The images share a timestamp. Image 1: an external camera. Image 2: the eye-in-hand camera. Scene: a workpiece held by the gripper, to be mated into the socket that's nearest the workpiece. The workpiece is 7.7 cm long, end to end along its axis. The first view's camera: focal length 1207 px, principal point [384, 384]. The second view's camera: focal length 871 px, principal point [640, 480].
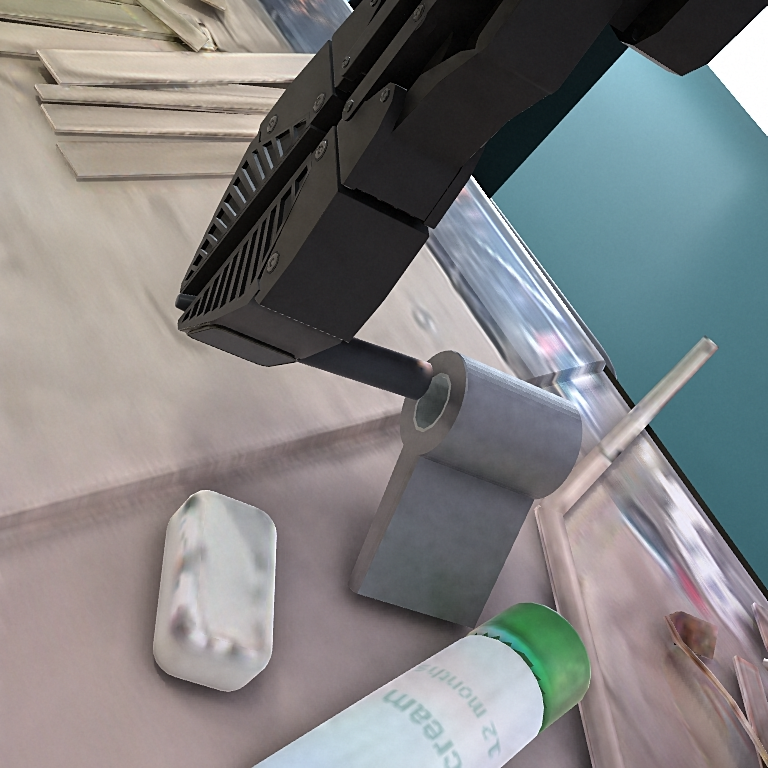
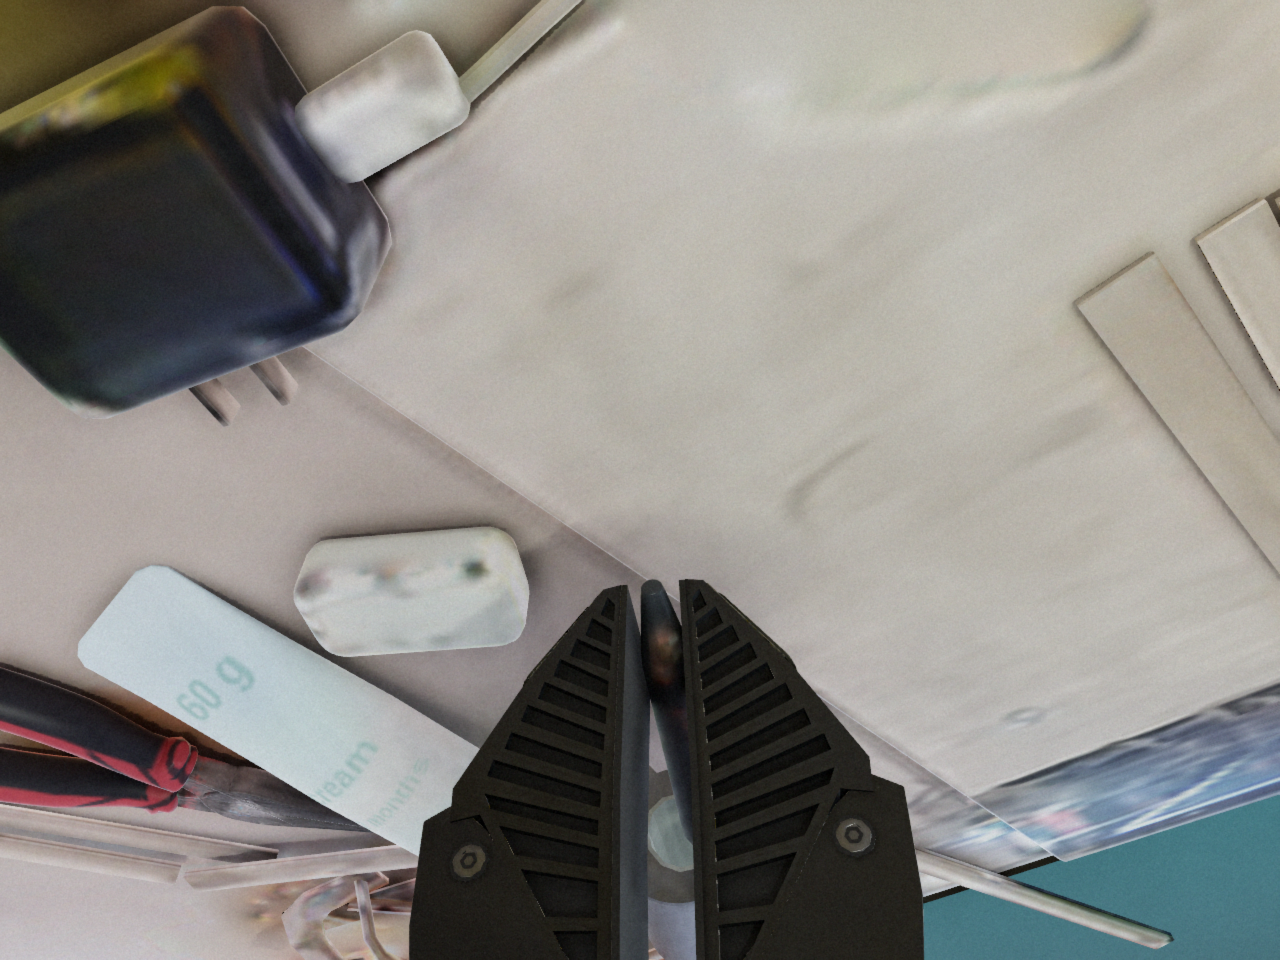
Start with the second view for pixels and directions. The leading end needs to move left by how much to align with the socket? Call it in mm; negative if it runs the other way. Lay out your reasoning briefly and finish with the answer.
Leading end at [704, 828], socket at [680, 831]
Gap along the axis ≈ 2.2 mm
Pushed straight in, it lands at [705, 833]
Its miss has a component of 24.3 px right
Scale that way ≈ 4.4 px/mm
Offset = 24.3 / 4.4 = 5.5 mm
Answer: 5.5

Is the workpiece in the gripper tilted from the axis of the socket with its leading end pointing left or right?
Left

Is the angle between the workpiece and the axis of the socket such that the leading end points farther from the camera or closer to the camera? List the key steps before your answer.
If it were straight, the workpiece would be seen about 26° from end-on
It's seen about 31° from end-on
Its rear end leans 31 - 26 = 5° farther from the camera, so its leading end points closer to the camera
Answer: Closer

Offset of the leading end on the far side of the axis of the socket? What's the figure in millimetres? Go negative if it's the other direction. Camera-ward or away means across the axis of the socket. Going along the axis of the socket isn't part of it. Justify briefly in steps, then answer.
The second view: leading end at [704, 828], socket at [680, 831]
The first view: leading end at [425, 382], socket at [431, 402]
Let g be the gap along the axis, d the offset away from the second view's camera, and s the offset to the right in the second view
s ≈ 5.5 mm
In the second view it looks -1.2 mm out along the axis: 0.45 g + 0.89 d - 0.03 s = -1.2
In the first view it looks 3.8 mm out along the axis: 0.86 g + 0.23 d + 0.45 s = 3.8
Solving: g = 2.1 mm, d = -2.2 mm
Answer: -2.2
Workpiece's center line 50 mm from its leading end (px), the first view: [268, 330]
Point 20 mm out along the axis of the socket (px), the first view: [374, 379]
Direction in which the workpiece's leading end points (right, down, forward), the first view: [0.87, 0.28, 0.40]
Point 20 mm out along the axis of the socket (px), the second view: [666, 788]
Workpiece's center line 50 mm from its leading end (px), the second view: [673, 685]
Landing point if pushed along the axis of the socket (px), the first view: [431, 385]
